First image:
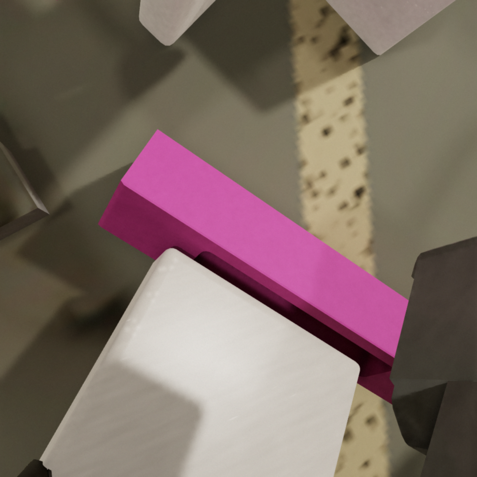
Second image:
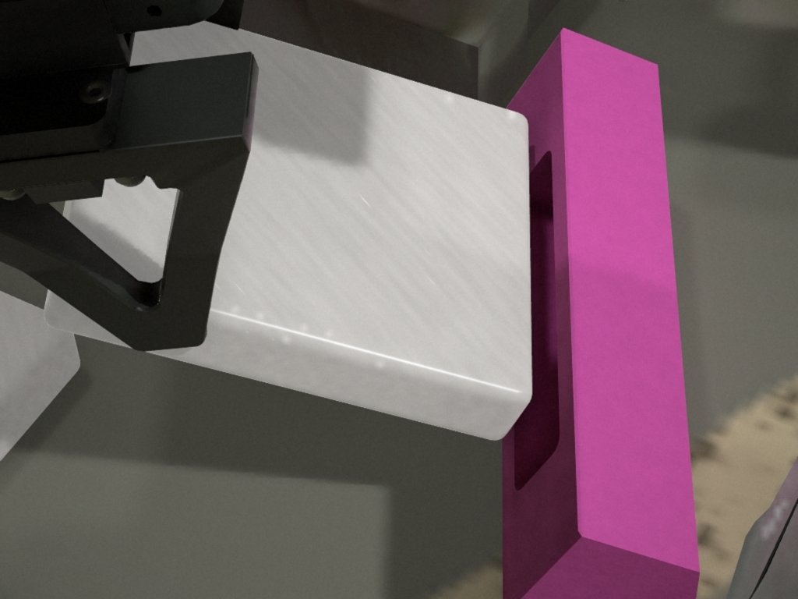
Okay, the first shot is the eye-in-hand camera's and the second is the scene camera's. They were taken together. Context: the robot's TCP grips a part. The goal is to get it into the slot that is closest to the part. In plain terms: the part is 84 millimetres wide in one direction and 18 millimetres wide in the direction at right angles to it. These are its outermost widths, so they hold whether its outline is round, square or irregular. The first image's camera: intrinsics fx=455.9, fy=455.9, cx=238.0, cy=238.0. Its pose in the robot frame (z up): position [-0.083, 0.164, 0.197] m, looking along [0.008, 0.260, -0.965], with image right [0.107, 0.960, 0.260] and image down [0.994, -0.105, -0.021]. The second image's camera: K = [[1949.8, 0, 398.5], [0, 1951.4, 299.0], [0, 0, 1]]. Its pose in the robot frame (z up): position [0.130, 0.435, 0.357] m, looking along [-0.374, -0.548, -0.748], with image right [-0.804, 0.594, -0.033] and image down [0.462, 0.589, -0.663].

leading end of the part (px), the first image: (261, 312)
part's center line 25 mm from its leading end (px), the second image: (411, 242)
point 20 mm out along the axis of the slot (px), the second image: (451, 283)
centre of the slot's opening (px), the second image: (533, 311)
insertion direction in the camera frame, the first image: [0.33, -0.74, 0.58]

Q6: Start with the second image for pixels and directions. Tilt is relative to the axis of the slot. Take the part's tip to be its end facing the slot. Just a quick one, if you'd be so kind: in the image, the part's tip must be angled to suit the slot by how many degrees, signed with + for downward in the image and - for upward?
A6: +3°

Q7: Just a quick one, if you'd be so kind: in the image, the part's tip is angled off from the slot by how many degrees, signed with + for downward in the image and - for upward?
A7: -3°

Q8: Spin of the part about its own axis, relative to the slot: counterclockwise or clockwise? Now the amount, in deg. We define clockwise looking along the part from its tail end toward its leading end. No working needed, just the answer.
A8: clockwise, 1°
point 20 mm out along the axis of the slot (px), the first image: (275, 369)
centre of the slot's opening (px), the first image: (290, 319)
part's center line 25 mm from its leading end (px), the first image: (235, 376)

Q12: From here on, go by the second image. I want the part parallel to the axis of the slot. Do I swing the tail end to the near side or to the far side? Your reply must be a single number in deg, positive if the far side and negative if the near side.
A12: -3

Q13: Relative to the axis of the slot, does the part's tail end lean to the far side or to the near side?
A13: far side
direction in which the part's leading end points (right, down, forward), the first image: [0.37, -0.78, 0.51]
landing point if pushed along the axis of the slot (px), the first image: (263, 305)

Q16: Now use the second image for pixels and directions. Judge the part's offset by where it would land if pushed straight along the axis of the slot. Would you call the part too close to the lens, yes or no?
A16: No

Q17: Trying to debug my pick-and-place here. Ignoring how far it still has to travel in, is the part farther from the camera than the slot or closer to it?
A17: Farther
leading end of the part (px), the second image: (517, 271)
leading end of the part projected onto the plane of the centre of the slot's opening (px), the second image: (529, 276)

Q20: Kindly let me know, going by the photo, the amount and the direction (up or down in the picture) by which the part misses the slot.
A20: Up, 7 mm

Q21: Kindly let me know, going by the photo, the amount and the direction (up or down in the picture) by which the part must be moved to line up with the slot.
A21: Down, 7 mm

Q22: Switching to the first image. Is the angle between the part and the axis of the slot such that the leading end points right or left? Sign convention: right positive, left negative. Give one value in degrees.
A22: 2

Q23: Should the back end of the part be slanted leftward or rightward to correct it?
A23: It should be slanted rightward.

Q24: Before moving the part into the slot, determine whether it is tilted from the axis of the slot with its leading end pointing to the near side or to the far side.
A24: near side

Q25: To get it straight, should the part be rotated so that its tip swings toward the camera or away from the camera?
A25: Away from the camera

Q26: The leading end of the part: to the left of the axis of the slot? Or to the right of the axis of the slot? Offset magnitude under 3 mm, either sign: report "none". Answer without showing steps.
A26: left

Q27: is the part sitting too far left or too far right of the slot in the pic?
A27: too far left
